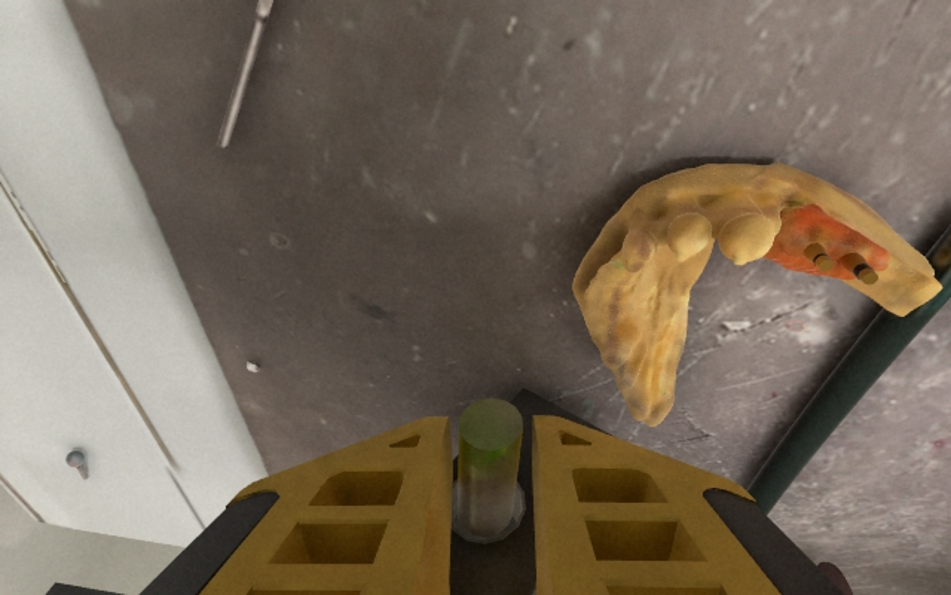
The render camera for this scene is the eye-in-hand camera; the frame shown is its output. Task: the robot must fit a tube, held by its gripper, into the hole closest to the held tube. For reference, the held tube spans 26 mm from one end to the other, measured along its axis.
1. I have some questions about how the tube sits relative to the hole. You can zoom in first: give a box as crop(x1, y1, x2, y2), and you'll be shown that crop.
crop(370, 360, 590, 580)
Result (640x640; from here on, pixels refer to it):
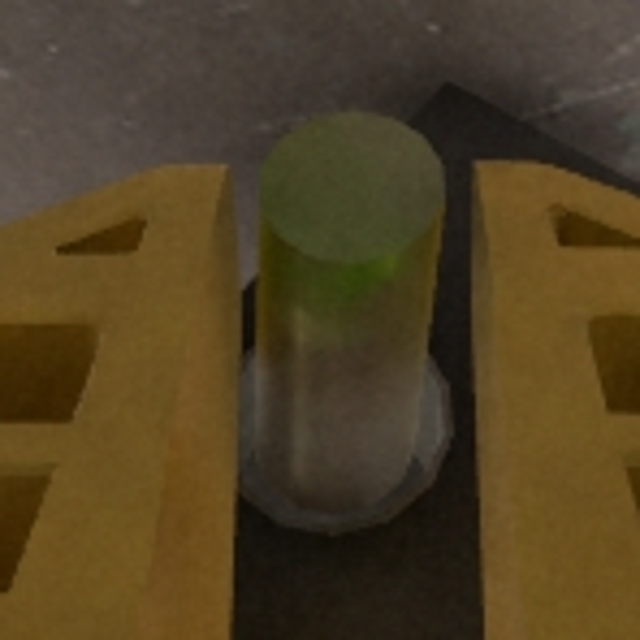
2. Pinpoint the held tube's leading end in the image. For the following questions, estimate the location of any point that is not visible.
(335, 435)
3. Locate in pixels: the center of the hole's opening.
(335, 415)
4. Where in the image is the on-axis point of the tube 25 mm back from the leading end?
(347, 200)
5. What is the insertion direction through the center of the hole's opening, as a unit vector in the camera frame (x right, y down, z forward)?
[-0.01, 0.82, 0.58]
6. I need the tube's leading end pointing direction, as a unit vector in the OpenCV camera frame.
[-0.02, 0.82, 0.58]
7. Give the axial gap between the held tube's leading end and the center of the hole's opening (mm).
2.8 mm
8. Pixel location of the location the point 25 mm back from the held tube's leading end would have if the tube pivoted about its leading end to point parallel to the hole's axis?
(344, 200)
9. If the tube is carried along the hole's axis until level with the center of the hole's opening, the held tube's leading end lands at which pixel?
(334, 458)
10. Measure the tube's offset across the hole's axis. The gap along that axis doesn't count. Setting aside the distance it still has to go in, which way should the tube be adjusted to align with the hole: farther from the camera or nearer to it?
Farther
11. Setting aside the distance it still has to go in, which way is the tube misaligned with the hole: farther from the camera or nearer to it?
Nearer
